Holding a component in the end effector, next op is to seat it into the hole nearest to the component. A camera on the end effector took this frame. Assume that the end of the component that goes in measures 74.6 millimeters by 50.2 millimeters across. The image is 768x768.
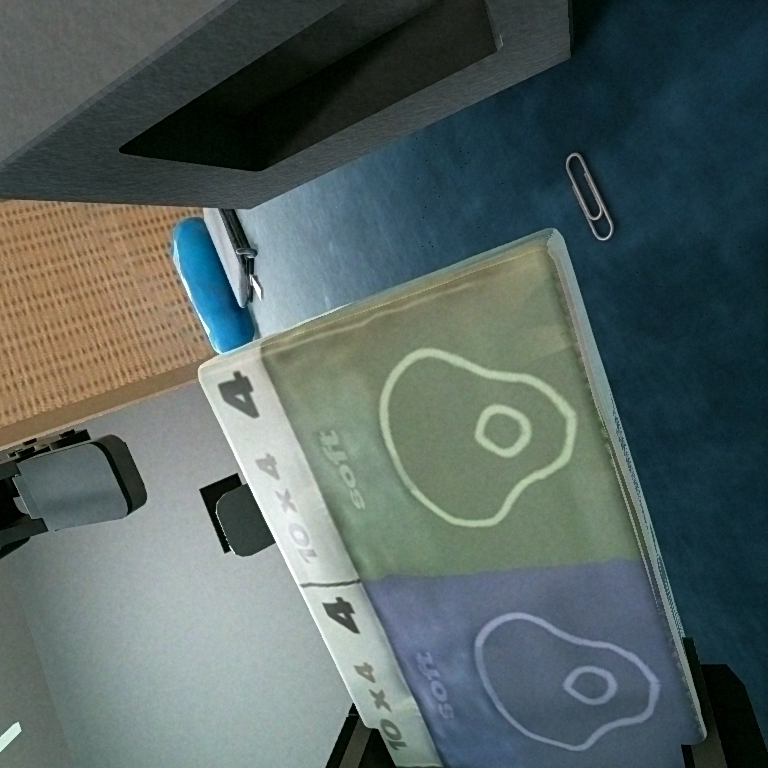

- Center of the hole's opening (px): [320, 96]
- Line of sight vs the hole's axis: 69.7°
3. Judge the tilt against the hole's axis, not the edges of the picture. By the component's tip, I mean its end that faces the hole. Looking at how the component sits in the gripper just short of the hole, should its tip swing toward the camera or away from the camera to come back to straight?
Its tip should swing 2.2° away from the camera.
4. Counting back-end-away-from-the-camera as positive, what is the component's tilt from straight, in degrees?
2.2 degrees
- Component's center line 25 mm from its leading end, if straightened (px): [416, 396]
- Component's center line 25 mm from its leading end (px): [421, 393]
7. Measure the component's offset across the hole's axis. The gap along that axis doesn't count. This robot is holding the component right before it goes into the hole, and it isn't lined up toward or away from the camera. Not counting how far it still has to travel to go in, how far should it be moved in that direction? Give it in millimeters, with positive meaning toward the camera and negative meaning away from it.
-12.0 mm
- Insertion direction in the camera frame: [-0.31, -0.93, -0.18]
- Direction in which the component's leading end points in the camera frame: [-0.36, -0.91, -0.21]
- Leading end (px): [382, 290]
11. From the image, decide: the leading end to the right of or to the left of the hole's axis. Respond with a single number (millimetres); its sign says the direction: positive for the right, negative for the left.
-0.3
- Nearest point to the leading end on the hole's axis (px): [383, 289]
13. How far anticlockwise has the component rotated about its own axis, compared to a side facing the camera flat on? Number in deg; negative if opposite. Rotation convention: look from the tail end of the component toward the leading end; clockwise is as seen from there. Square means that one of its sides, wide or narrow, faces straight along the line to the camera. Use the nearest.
+21.9
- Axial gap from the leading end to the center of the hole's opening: 45.2 mm
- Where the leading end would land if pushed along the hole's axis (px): [312, 73]
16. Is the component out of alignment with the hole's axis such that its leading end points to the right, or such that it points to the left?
Left
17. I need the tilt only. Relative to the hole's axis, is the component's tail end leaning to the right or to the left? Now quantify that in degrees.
2.9° right
